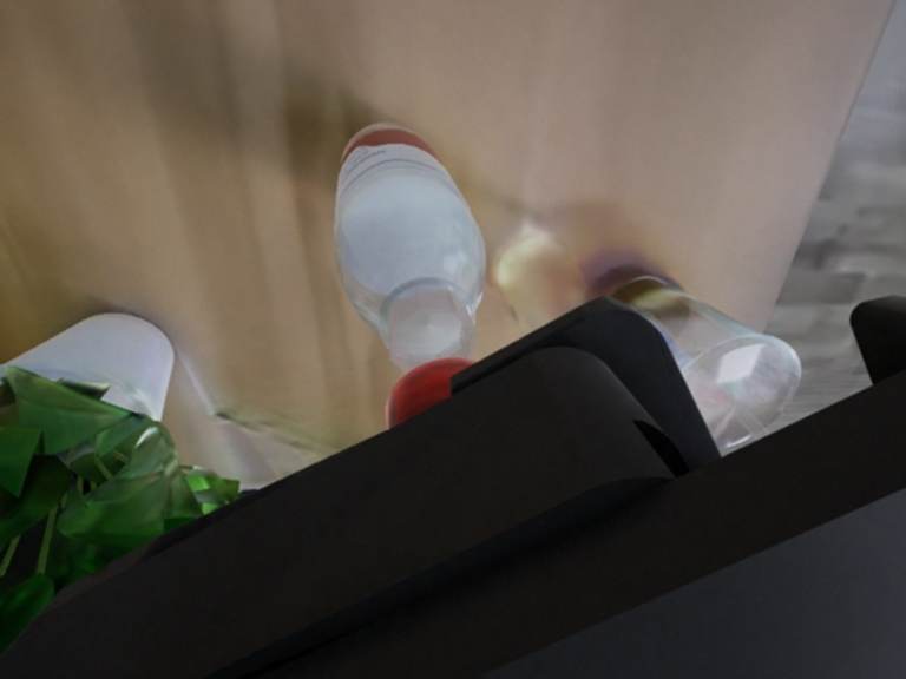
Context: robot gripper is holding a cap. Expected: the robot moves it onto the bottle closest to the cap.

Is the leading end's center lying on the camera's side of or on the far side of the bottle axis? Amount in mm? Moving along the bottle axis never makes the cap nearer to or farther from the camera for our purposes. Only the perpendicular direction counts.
Far side, 2.1 mm
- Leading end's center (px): (449, 409)
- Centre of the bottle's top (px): (433, 346)
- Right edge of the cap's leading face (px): (509, 393)
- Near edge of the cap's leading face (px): (436, 359)
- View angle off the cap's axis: 41°
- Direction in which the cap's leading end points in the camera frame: [-0.16, -0.53, 0.84]
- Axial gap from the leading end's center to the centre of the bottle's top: 27.3 mm
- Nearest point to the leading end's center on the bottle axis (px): (448, 402)
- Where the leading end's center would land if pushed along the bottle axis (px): (434, 352)
